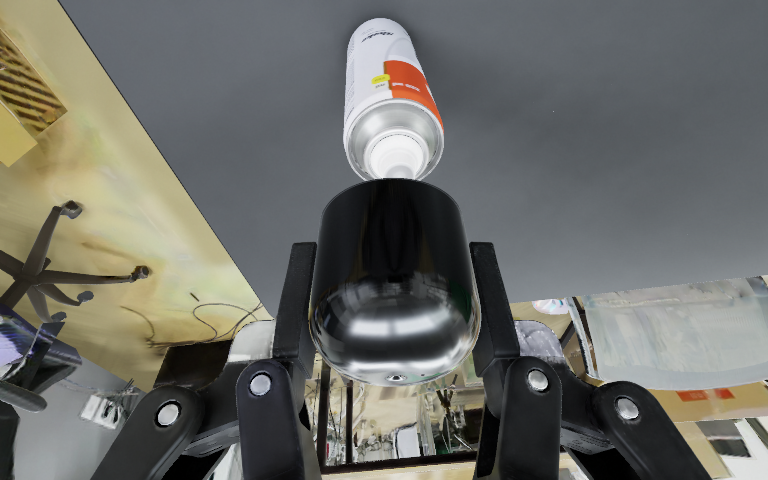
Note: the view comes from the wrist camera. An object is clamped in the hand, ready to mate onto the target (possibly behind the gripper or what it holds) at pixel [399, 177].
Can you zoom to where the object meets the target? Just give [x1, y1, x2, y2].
[210, 90, 510, 390]
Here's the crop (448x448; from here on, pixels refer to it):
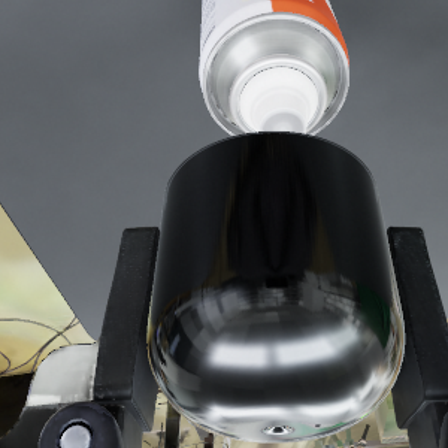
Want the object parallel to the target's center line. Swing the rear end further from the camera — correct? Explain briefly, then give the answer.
If it were straight, the object would be seen about 45° from end-on
It's seen about 51° from end-on
Its rear end leans 51 - 45 = 6° further from the camera, so its leading end points nearer to the camera
Final answer: no
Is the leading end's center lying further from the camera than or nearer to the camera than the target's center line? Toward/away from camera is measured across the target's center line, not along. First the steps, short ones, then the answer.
Leading end at (270, 209), target at (283, 130)
Gap along the axis ≈ 38.0 mm
Pushed straight on, it lands at (261, 121)
Its miss has a component of 11.3 px nearer to the camera
Scale that way ≈ 2.72 px/mm
Offset = 11.3 / 2.72 = 4.2 mm
Final answer: nearer
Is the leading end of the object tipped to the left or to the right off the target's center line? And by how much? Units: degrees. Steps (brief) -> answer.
Leading end at (270, 209)
50 mm back along its center line: (277, 416)
If it were straight, that would be at (292, 405)
The difference has a component of 17.4 px to the left
At about 5.43 px/mm, that's 17.4 / 5.43 = 3.2 mm
Its rear end leans asin(3.2 / 50) = 4° that way, so its leading end points to the right
Final answer: right, 4°
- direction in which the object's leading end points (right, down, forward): [-0.01, -0.80, 0.60]
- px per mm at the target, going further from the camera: 2.7
